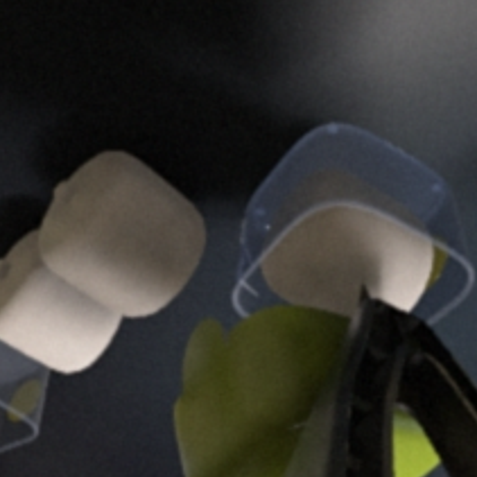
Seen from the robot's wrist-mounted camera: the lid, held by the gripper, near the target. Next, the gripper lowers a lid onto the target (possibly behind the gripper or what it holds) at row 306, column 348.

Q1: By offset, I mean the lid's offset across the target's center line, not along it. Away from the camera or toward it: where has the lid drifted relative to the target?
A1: Toward it
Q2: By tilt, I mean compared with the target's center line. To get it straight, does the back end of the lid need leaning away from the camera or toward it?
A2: Away from the camera
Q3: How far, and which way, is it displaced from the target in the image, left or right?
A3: 11.4 mm left
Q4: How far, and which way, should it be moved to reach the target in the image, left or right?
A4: 11.4 mm right
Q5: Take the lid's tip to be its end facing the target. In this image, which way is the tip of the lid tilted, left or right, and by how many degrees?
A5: Left, 12 degrees
